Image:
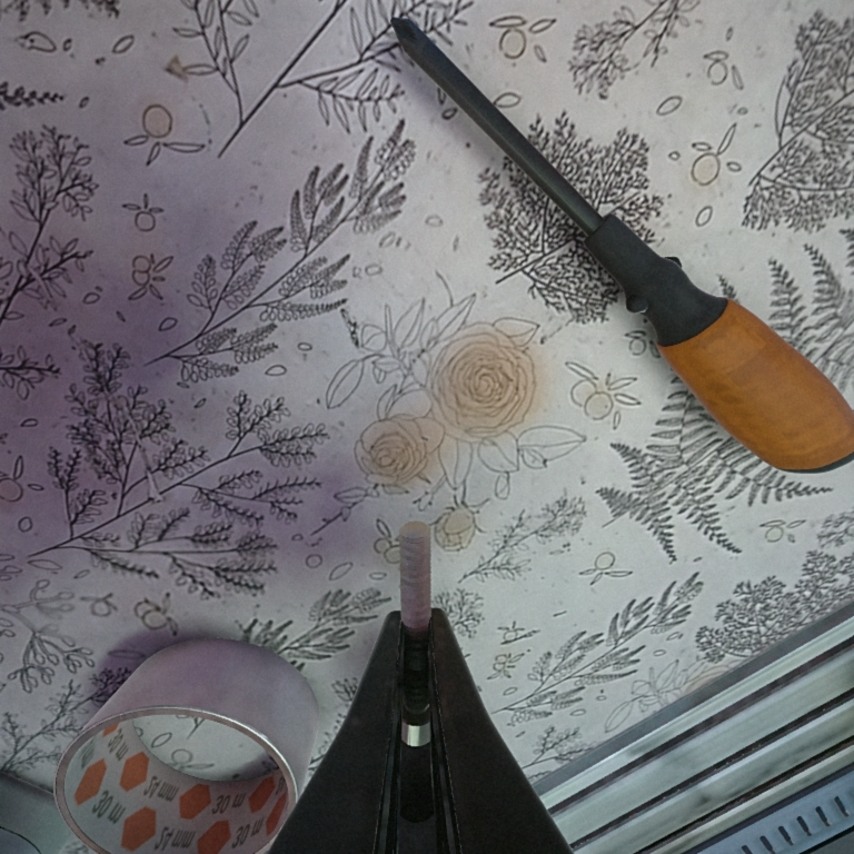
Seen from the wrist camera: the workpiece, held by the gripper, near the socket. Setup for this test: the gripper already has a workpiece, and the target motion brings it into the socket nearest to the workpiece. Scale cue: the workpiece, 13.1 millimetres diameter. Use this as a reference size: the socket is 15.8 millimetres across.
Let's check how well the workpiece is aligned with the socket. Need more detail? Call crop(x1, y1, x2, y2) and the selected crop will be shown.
crop(260, 524, 590, 854)
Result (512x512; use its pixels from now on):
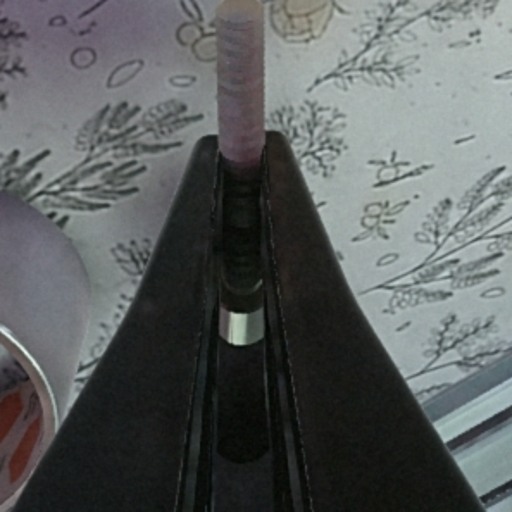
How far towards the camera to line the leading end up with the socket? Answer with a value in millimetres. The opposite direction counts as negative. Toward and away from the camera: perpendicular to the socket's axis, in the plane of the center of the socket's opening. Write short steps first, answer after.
Leading end at [243, 305], socket at [243, 400]
Gap along the axis ≈ 14.5 mm
Pushed straight in, it lands at [246, 362]
Its miss has a component of 37.1 px further from the camera
Scale that way ≈ 6.84 px/mm
Offset = 37.1 / 6.84 = 5.4 mm
Answer: +5.4
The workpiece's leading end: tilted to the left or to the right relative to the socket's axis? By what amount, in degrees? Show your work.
Leading end at [243, 305]
50 mm back along its center line: [241, 74]
If it were straight, that would be at [233, 75]
The difference has a component of 7.9 px to the right
At about 5.89 px/mm, that's 7.9 / 5.89 = 1.3 mm
Its tail end leans asin(1.3 / 50) = 1° that way, so its leading end points to the left
Answer: 1° left
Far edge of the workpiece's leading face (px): [241, 268]
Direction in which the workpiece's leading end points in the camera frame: [0.00, 0.98, 0.20]
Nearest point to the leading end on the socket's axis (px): [240, 340]
